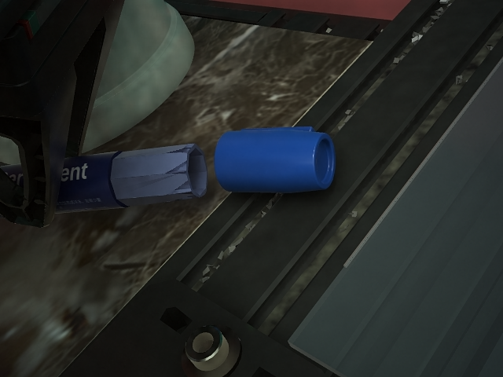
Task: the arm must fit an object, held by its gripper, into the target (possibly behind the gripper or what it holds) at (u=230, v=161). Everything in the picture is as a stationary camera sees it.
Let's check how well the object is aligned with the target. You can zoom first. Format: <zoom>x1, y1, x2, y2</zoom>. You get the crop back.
<zoom>60, 40, 330, 310</zoom>
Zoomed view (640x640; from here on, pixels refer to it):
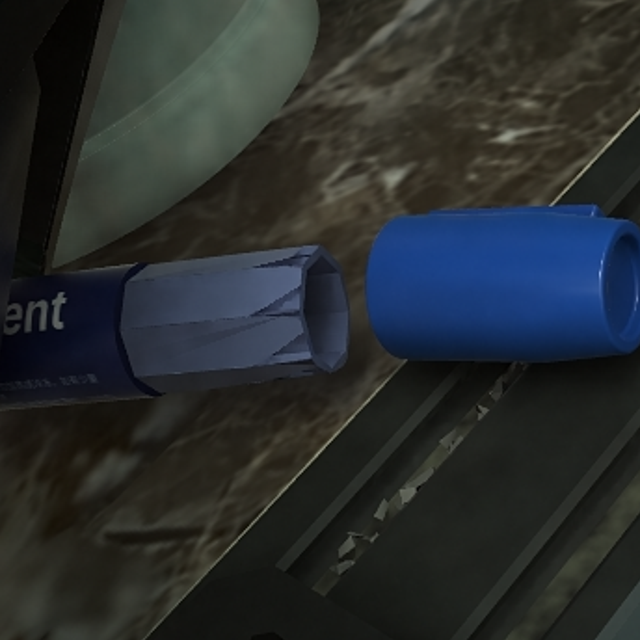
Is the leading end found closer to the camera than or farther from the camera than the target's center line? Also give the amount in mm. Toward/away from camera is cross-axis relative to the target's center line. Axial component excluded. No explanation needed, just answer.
Closer, 11 mm
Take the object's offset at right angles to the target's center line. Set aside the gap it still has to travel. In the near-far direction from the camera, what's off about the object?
It's too near the camera.
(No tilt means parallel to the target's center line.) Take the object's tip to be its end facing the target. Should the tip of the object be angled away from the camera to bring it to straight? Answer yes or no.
no
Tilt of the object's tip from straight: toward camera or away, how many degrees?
Away, 11.7°
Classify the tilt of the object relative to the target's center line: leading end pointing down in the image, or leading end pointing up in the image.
Up
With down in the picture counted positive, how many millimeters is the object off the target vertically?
3 mm
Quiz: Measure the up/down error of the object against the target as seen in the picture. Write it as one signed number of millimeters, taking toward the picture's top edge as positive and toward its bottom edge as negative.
-3 mm
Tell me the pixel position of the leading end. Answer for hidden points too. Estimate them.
(327, 310)
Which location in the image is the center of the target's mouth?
(403, 287)
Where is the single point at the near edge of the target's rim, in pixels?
(366, 287)
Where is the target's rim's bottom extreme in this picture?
(403, 354)
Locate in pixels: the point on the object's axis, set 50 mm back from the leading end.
(23, 342)
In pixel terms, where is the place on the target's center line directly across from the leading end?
(371, 287)
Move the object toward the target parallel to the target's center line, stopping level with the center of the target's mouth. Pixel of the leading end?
(360, 310)
